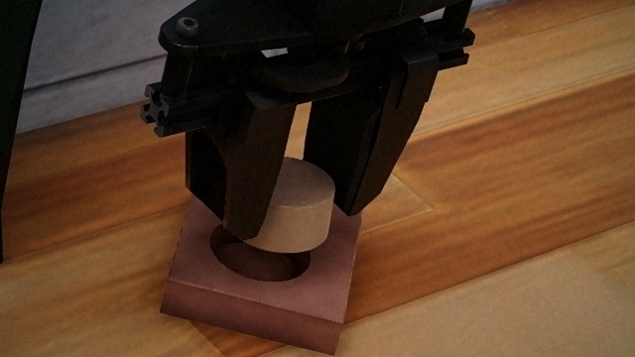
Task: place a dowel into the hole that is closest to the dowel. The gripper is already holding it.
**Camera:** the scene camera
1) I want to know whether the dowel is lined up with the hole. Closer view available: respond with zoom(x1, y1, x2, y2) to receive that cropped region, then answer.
zoom(170, 120, 390, 340)
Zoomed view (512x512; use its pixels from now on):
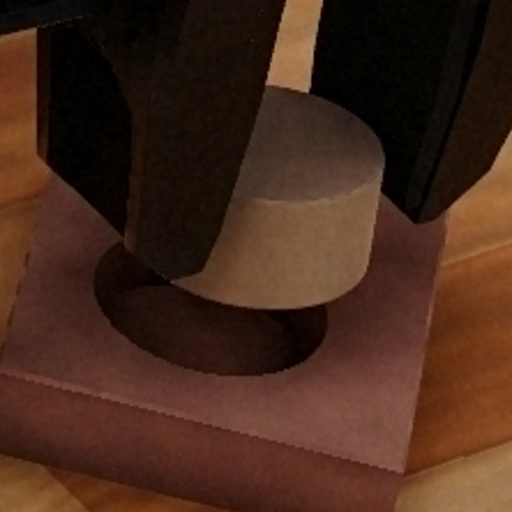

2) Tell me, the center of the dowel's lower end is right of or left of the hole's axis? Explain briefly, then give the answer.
Leading end at (251, 249), hole at (210, 300)
Gap along the axis ≈ 8.3 mm
Pushed straight in, it lands at (236, 306)
Its miss has a component of 25.8 px right
Scale that way ≈ 8.68 px/mm
Offset = 25.8 / 8.68 = 3.0 mm
=> Right

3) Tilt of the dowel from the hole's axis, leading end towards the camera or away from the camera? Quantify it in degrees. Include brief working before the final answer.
If it were straight, the dowel would be seen about 55° from end-on
It's seen about 59° from end-on
Its back end leans 59 - 55 = 4° away from the camera, so its leading end points towards the camera
=> 4° towards

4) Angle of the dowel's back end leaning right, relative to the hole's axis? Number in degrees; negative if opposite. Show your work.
Leading end at (251, 249)
10 mm back along its center line: (262, 174)
If it were straight, that would be at (269, 180)
The difference has a component of 8.0 px left
At about 8.8 px/mm, that's 8.0 / 8.8 = 0.9 mm
Its back end leans asin(0.9 / 10) = 5° that way, so its leading end points right
=> -5
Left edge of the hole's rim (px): (94, 270)
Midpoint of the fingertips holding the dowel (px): (256, 204)
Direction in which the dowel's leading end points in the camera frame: [-0.14, 0.86, 0.49]
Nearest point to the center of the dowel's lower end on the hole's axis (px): (225, 243)
